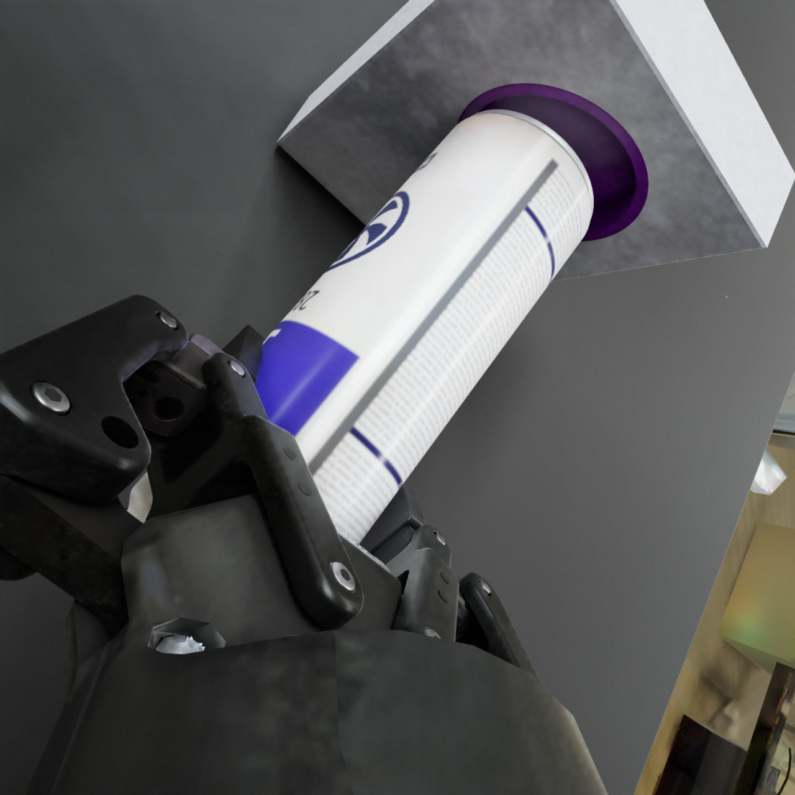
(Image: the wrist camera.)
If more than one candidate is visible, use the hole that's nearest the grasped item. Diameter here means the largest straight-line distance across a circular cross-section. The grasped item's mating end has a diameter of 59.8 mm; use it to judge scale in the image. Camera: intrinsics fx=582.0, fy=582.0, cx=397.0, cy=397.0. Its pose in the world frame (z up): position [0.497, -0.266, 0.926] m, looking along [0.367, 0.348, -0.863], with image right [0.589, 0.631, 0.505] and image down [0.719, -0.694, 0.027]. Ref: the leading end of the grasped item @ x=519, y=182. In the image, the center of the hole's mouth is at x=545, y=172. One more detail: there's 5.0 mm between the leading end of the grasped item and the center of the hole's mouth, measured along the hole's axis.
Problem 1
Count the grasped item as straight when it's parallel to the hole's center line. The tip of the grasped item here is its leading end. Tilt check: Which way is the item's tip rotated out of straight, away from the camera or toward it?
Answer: The tip is rotated 2° away from the camera.
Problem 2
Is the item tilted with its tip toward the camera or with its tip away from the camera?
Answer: It's tilted 2° with its tip away from the camera.
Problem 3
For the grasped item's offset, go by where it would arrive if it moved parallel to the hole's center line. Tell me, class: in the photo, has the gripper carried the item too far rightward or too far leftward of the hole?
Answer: It has carried it too far leftward.
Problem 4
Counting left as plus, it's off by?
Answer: 6.2 mm
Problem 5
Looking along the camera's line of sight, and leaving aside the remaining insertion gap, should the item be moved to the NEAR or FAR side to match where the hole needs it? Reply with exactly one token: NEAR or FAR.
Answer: NEAR
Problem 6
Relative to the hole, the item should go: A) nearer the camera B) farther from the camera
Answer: A
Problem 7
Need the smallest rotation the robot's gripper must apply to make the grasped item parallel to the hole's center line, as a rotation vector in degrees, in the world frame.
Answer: [-2, 0, 8]
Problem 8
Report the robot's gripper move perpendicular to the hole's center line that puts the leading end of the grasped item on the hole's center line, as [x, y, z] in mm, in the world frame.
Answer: [3.1, 0.8, 7.0]
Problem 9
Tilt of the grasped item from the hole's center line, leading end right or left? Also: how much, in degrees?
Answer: right, 8 deg
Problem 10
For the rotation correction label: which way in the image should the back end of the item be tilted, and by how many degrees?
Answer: Right, 8°
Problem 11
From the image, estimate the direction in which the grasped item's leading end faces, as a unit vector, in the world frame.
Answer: [-0.10, 0.99, 0.03]
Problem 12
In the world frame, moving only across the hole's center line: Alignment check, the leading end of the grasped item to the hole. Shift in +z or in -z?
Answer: +z
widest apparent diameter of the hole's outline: 181 px
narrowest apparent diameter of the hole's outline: 127 px
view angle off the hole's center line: 51 deg
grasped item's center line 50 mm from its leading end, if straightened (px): x=457, y=294
